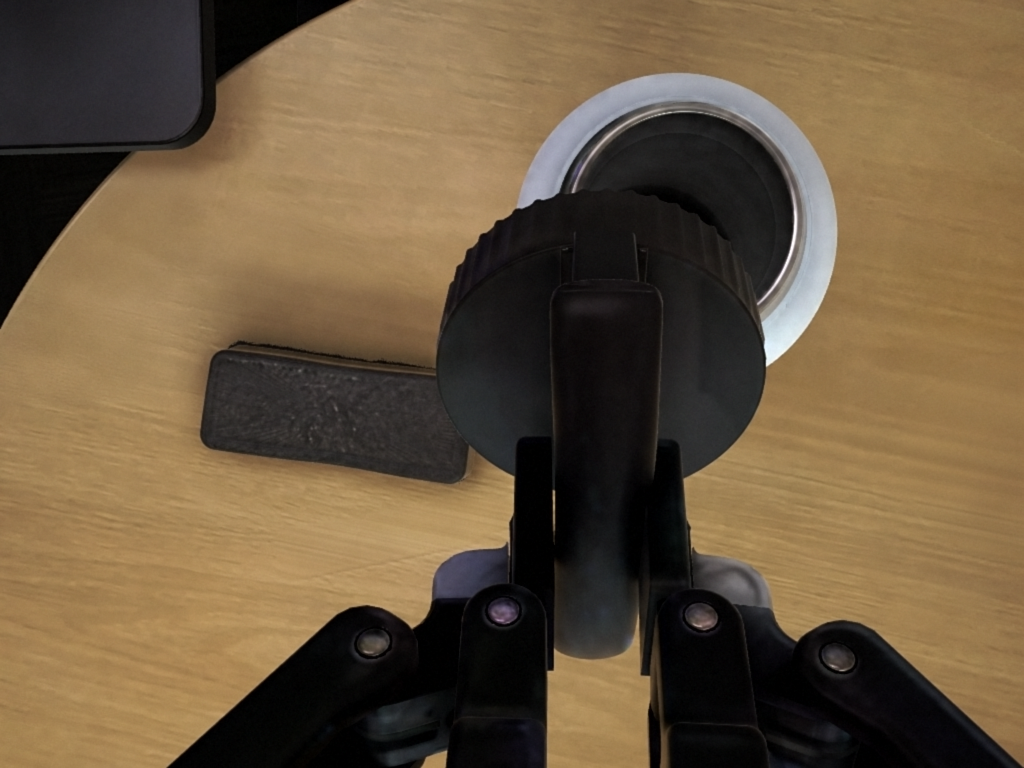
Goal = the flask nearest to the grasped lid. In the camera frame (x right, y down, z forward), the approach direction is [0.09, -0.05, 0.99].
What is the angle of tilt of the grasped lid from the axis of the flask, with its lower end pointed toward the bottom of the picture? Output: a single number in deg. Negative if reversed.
-37.2
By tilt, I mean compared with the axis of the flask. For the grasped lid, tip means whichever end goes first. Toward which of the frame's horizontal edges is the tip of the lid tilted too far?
Toward the top edge
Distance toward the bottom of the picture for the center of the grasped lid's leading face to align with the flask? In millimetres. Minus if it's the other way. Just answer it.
-25.6
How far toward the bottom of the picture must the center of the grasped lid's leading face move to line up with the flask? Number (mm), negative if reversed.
-25.6
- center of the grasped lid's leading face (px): (599, 323)
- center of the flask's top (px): (683, 220)
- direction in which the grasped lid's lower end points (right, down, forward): [0.07, -0.64, 0.76]
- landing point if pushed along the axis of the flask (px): (599, 324)
